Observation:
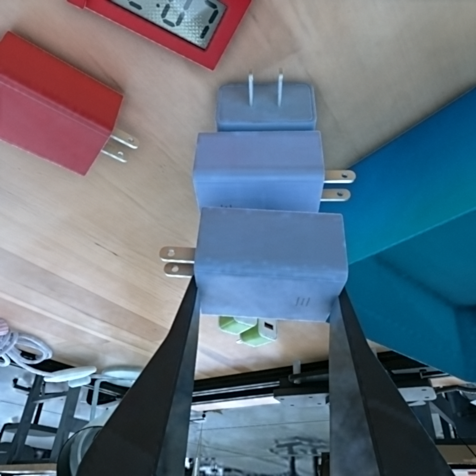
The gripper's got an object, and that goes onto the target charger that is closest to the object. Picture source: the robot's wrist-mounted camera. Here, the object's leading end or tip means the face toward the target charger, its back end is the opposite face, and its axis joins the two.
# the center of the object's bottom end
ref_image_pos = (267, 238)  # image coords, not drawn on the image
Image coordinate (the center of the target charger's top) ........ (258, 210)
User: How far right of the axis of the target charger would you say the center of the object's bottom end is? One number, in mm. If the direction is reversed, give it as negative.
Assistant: 4.2
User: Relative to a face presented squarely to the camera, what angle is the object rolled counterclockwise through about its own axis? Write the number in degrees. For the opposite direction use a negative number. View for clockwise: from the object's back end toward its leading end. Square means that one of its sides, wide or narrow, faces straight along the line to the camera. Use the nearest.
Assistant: -4
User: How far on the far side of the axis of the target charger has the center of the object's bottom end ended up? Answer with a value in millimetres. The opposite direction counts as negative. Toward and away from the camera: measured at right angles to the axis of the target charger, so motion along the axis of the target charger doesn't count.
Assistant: 1.0
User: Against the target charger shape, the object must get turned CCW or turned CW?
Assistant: CCW
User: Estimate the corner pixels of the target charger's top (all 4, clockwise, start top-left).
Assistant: (191, 178), (325, 177), (314, 237), (204, 236)
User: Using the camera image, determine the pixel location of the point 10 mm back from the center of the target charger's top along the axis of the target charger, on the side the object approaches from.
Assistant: (258, 228)
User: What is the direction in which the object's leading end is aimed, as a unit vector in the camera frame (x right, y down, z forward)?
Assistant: [0.06, -0.83, 0.55]
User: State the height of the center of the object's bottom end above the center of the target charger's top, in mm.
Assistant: 14.2
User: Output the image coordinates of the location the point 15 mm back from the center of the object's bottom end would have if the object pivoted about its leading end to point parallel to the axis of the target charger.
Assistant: (267, 268)
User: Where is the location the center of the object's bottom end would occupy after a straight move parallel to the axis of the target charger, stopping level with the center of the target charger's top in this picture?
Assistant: (267, 211)
